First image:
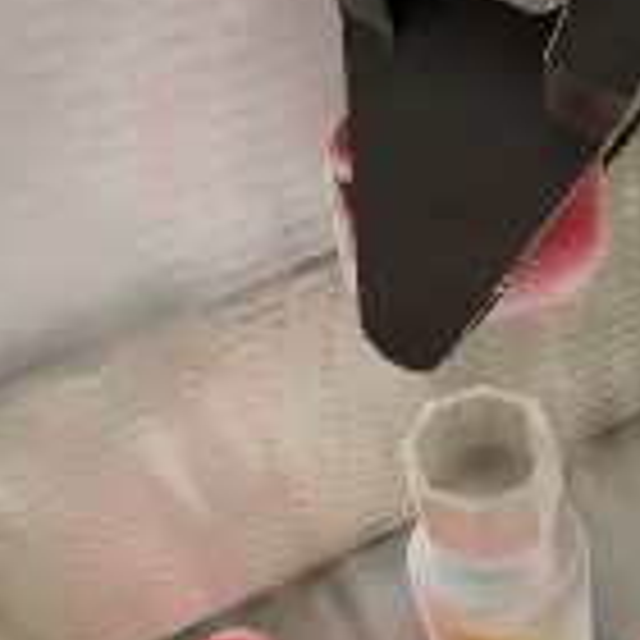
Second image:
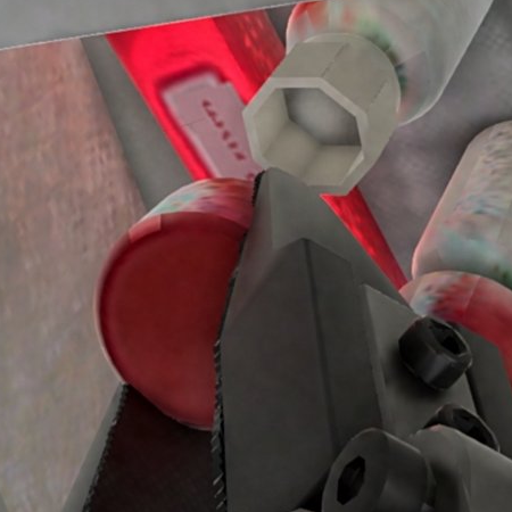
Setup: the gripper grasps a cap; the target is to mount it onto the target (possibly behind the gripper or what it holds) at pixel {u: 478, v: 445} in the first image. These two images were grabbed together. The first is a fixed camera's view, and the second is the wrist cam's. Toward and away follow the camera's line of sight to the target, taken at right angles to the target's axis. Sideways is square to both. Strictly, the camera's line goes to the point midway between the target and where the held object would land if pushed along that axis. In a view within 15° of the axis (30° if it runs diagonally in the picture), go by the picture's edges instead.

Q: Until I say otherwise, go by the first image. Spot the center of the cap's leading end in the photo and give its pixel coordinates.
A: (470, 260)
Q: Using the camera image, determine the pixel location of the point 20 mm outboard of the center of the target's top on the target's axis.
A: (457, 322)
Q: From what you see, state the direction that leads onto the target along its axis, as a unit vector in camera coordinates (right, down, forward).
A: [0.17, 0.65, 0.74]
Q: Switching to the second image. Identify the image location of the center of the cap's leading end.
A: (236, 279)
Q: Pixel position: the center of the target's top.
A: (308, 136)
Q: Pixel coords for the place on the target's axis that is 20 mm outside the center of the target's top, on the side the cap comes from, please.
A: (248, 225)
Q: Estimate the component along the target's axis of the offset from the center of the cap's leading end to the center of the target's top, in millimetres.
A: 28.4 mm
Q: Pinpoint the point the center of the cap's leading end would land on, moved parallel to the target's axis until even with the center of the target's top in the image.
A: (323, 145)
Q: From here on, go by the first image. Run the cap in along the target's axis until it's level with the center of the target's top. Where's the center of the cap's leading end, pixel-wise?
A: (497, 448)
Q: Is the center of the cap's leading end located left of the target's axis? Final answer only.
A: No
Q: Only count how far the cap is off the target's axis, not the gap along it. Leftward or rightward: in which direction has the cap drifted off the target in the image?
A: Rightward
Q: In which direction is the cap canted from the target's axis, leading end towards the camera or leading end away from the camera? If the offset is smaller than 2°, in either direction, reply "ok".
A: Towards
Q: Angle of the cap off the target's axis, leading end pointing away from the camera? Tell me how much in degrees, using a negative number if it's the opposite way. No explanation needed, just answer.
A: -16
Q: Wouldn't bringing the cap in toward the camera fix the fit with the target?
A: No
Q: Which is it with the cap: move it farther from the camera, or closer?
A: Move it farther from the camera, 0.8 mm.
